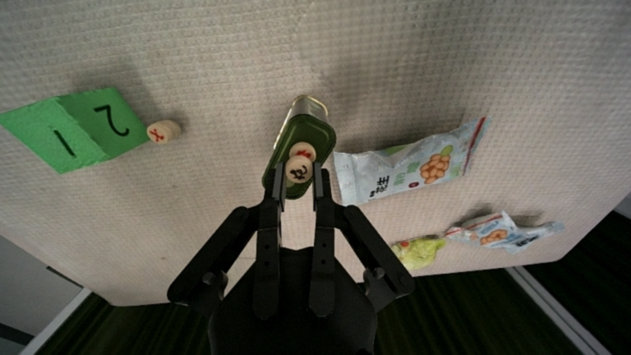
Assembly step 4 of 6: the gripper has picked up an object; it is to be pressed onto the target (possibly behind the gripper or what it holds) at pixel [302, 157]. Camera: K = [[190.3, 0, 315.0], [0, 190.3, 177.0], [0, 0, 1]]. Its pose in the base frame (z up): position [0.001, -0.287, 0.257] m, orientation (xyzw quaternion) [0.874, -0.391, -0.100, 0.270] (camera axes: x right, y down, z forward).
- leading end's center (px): (299, 166)
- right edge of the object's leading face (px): (312, 167)
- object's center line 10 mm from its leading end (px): (299, 172)
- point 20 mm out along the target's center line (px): (302, 168)
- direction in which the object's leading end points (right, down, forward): [-0.04, -0.55, 0.83]
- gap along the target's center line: 8 mm
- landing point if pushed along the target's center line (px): (299, 162)
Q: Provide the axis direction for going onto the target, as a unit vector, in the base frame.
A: [0.00, 0.00, -1.00]
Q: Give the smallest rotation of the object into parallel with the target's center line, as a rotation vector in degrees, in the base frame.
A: [0, 0, 0]
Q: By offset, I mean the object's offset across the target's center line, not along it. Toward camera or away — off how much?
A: 5 mm away from the camera.
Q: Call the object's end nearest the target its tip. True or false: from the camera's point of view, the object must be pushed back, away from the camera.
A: False
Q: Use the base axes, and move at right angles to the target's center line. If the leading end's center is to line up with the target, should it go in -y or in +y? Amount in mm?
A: 1 mm +y
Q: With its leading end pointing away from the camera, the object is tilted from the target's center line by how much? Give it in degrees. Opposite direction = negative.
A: 0
